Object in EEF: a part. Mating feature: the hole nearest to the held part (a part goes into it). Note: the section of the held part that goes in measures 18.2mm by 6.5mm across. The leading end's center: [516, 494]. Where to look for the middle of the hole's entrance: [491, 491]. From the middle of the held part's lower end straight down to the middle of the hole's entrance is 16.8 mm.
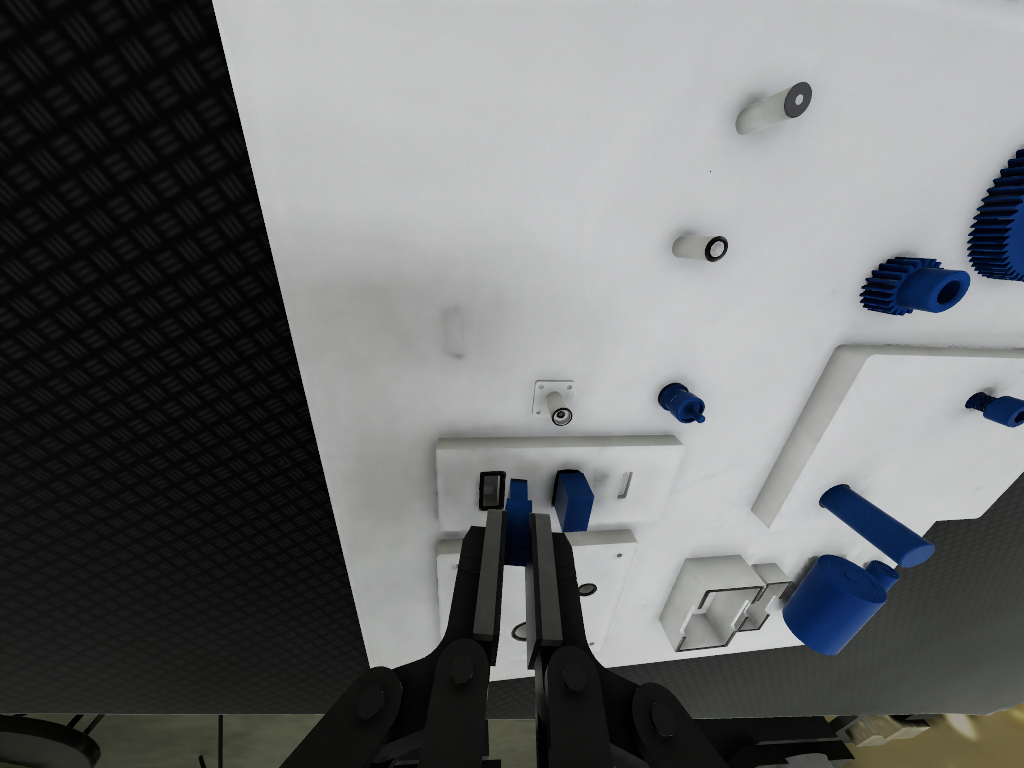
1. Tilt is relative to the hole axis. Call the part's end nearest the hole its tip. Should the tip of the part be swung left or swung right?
It should be swung left.
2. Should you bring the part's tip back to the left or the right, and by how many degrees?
The left, 9°
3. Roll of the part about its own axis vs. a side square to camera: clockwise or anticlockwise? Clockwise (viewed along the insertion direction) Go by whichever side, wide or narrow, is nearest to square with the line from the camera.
Clockwise
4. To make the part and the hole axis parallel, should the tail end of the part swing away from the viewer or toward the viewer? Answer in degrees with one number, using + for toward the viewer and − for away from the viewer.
7
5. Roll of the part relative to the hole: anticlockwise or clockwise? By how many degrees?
Clockwise, 2°
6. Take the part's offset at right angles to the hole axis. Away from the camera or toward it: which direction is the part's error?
Toward the camera.
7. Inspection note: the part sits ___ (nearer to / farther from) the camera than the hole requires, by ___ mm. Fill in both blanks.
Nearer to, 13.3 mm
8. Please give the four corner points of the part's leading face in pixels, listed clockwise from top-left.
[510, 478], [527, 479], [521, 508], [506, 507]
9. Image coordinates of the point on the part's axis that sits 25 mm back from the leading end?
[515, 556]
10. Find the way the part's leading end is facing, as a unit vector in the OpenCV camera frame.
[0.02, -0.55, 0.84]
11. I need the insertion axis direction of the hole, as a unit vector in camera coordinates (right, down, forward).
[-0.12, -0.43, 0.90]
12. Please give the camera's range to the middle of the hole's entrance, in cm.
15.6 cm
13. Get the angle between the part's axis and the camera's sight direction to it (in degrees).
52°
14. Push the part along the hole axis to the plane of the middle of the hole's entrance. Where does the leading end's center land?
[511, 466]
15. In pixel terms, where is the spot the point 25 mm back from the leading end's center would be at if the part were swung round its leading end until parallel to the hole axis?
[526, 549]
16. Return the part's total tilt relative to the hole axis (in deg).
11°
